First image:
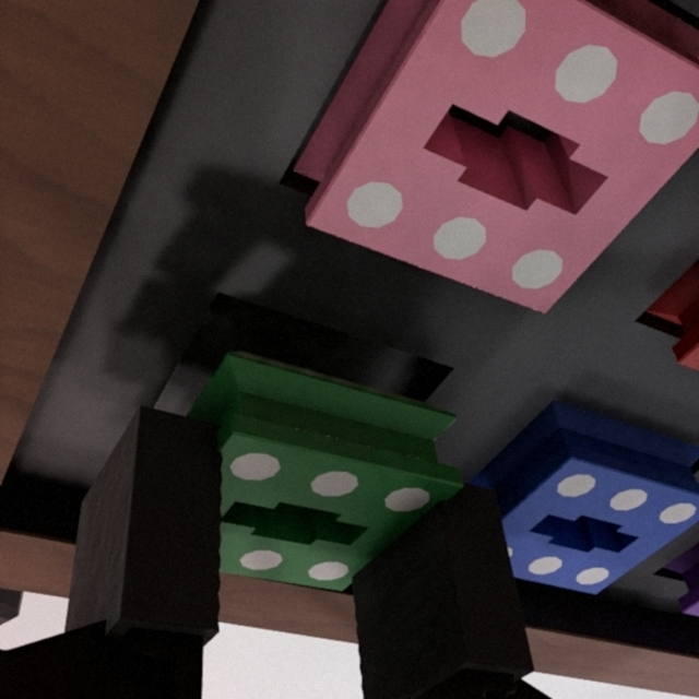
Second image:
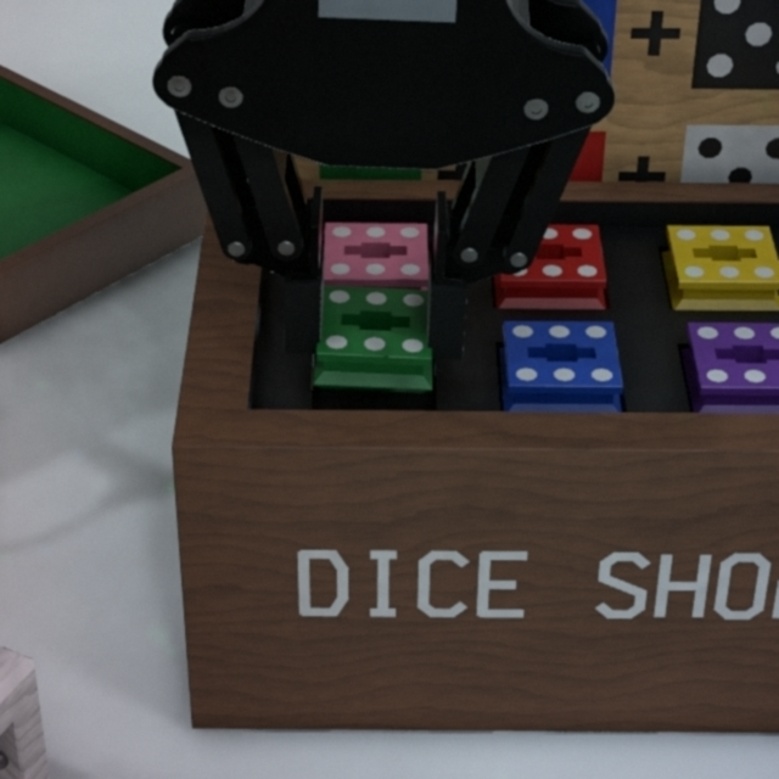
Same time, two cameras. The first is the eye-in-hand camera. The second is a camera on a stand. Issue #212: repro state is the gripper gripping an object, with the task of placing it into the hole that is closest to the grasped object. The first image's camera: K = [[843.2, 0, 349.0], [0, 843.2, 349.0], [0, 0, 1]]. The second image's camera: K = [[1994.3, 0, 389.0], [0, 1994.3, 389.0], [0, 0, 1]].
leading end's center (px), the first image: [290, 435]
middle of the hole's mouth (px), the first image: [286, 411]
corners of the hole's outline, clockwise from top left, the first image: [217, 290], [456, 367], [338, 502], [127, 453]
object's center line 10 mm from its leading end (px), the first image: [295, 515]
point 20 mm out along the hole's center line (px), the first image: [293, 568]
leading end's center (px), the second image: [373, 359]
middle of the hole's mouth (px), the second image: [373, 376]
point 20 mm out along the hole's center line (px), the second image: [374, 303]
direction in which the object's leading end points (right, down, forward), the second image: [-0.04, 0.77, 0.63]
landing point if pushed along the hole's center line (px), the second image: [373, 374]
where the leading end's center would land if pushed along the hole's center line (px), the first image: [289, 407]

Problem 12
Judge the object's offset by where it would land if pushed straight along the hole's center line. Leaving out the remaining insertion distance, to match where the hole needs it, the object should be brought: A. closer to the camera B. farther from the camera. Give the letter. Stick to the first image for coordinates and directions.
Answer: B

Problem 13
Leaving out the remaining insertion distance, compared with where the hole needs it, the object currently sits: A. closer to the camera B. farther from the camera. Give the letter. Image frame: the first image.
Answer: A

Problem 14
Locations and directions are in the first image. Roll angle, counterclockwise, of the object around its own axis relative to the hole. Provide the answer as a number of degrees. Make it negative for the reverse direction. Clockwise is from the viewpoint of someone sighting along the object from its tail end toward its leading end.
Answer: -1

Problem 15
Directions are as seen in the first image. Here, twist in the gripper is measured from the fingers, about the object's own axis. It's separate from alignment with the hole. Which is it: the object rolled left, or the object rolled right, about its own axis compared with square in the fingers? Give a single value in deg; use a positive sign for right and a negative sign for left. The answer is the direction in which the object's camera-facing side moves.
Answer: 0

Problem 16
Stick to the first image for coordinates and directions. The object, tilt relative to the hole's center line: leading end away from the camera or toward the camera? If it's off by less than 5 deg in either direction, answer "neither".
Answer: neither

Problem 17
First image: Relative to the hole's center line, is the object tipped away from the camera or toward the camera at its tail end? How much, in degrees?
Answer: away, 4 deg

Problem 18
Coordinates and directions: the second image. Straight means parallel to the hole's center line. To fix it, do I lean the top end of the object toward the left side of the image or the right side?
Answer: Left side

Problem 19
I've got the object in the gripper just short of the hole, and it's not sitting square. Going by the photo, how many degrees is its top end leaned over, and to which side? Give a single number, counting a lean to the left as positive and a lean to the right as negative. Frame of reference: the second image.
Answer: -2°
